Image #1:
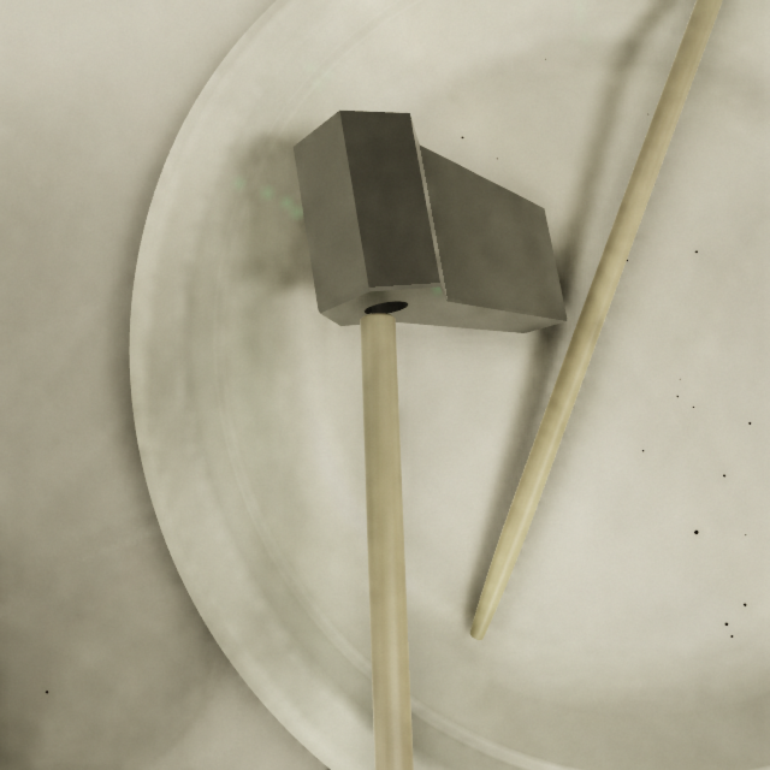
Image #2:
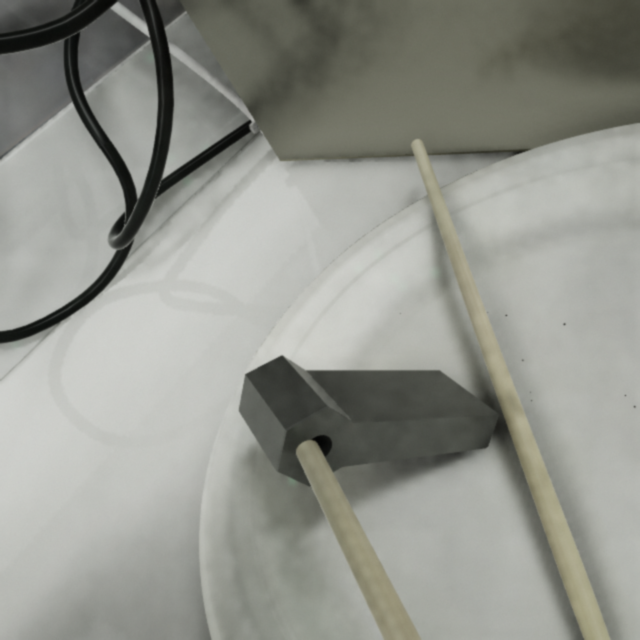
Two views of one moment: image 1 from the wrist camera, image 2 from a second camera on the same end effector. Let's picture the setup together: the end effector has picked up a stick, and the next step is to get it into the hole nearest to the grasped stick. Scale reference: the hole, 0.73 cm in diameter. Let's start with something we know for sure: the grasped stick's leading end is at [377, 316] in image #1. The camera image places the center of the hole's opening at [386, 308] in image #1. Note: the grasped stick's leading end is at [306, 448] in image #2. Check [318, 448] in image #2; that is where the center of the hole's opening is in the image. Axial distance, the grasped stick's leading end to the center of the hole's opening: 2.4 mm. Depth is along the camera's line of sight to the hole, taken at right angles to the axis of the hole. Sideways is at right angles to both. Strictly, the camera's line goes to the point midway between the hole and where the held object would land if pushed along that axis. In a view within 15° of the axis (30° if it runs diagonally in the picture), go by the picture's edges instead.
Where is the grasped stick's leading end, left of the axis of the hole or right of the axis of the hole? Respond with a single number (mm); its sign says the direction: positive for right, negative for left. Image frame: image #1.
-2
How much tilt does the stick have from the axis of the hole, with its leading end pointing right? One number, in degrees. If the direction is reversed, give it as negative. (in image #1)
7
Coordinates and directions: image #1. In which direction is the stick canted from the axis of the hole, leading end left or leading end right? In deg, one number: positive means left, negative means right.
-7
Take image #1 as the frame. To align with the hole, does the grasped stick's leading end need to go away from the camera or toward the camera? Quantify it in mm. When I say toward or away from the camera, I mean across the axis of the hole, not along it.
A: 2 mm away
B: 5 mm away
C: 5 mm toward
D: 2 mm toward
B
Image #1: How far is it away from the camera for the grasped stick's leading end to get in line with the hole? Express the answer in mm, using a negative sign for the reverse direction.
5
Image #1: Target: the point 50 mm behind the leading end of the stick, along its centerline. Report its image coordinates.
[389, 653]
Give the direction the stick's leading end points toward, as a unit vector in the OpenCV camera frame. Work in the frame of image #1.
[-0.04, -0.99, 0.11]
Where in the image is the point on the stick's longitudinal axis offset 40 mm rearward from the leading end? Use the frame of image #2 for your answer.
[380, 596]
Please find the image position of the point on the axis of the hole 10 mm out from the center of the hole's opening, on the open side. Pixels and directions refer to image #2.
[337, 473]
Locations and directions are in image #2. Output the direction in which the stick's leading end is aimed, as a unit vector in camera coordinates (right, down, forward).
[-0.34, -0.46, 0.82]
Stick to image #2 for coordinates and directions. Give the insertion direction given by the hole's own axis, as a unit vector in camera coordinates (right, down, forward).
[-0.44, -0.38, 0.82]
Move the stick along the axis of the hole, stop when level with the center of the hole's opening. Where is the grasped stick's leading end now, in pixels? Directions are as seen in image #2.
[302, 442]
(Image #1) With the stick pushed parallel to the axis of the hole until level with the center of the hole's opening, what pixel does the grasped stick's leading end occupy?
[375, 301]
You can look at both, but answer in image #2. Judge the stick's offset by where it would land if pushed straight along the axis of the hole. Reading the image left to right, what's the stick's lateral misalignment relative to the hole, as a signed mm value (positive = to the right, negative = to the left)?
-2 mm
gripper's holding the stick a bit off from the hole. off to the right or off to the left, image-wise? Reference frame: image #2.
to the left
